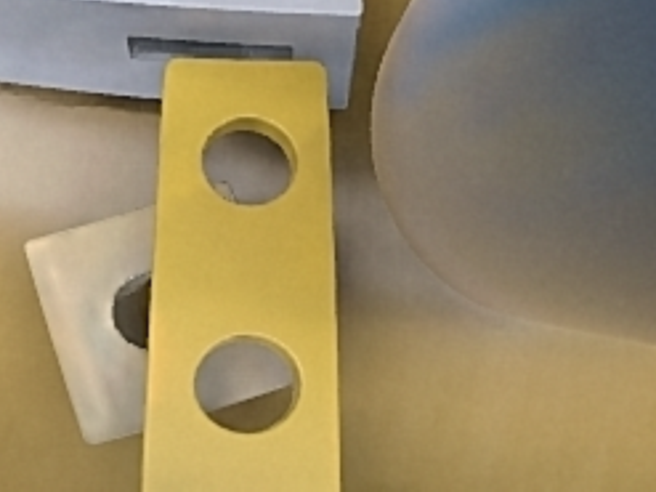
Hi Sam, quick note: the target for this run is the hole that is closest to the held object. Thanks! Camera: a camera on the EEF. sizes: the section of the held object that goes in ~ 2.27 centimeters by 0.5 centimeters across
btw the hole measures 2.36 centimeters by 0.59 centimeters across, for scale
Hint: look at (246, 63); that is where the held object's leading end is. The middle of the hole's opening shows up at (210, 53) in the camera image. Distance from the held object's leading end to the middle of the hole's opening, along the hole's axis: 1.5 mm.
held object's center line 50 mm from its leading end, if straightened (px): (212, 410)
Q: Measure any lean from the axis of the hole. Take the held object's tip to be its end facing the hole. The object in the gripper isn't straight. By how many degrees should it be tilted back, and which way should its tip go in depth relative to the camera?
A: 8°, tip away from the camera
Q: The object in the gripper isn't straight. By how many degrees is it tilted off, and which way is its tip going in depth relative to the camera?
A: 8°, tip toward the camera
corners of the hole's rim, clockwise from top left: (126, 35), (294, 46), (292, 69), (130, 59)
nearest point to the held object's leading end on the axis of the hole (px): (209, 62)
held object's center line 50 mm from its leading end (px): (239, 420)
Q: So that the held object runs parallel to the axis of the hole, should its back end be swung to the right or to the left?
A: left
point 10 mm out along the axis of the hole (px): (202, 112)
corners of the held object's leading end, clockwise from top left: (169, 50), (326, 60), (319, 74), (168, 65)
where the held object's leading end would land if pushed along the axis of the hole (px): (247, 55)
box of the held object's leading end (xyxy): [168, 50, 326, 74]
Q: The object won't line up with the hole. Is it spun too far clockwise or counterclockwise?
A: It's spun 7° too far clockwise.
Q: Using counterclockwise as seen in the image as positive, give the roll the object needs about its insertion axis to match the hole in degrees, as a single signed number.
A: 7
